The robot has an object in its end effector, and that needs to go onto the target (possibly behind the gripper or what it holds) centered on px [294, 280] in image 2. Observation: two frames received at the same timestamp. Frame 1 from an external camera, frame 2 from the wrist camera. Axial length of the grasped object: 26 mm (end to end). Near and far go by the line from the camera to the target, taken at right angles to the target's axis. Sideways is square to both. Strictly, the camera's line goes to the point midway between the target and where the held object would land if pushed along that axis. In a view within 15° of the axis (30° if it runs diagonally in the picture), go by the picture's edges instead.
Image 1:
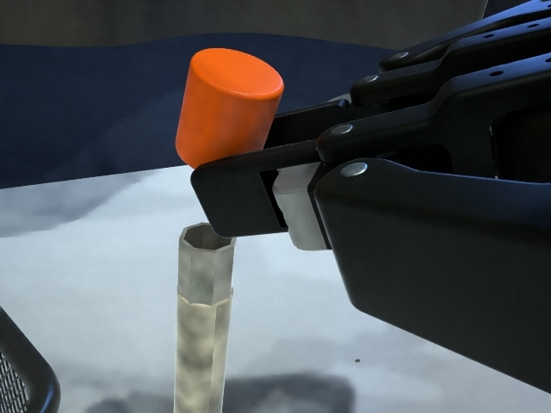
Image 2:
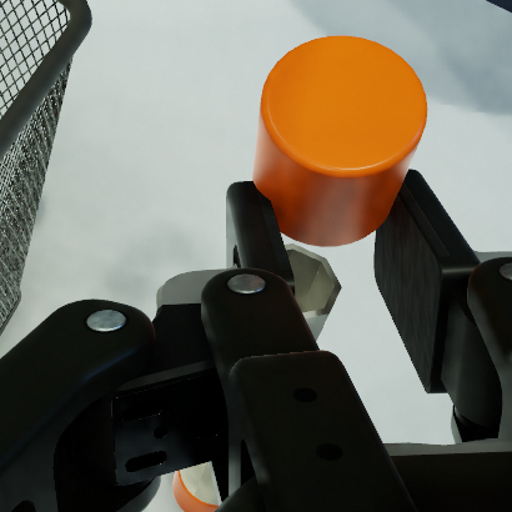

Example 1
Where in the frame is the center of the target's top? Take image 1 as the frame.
[208, 236]

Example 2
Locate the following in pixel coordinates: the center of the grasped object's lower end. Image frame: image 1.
[217, 152]

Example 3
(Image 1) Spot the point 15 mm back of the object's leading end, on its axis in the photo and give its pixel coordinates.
[228, 108]

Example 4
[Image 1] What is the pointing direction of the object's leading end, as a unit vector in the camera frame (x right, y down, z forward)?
[-0.29, 0.71, 0.64]

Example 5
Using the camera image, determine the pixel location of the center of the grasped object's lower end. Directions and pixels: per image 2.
[323, 184]

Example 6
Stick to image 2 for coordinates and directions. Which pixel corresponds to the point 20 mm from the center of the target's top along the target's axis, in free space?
[320, 214]

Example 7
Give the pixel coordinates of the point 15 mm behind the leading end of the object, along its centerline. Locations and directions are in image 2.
[334, 140]

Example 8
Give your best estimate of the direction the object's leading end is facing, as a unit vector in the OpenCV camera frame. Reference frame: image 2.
[0.05, 0.39, 0.92]

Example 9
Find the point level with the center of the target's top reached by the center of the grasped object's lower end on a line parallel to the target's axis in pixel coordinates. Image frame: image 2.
[283, 290]

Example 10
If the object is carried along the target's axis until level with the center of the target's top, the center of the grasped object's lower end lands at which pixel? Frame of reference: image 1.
[212, 242]

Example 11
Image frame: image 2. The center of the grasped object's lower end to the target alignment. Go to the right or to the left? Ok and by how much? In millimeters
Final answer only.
1.4 mm right

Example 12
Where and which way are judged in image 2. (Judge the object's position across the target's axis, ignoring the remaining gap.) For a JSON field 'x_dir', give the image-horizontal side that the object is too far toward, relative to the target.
left

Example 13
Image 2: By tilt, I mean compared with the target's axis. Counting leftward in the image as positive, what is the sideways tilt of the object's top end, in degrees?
2.9°

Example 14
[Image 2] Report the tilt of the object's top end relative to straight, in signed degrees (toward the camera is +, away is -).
+17.7°

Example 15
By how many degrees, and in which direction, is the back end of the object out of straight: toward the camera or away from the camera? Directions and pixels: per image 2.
17.7°, toward the camera

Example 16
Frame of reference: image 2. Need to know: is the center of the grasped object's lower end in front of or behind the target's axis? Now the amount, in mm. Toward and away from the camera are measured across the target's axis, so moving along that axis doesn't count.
3.4 mm in front

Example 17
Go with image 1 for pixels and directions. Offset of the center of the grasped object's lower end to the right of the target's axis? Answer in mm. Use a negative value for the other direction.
1.3

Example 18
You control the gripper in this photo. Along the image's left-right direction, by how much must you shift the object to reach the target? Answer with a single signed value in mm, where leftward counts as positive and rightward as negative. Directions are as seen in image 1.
+1.3 mm

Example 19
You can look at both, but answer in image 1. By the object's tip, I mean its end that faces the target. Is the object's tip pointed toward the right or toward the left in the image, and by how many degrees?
Toward the left, 9.6°

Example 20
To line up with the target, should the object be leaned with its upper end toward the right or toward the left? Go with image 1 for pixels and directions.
Its upper end should be leaned toward the left.
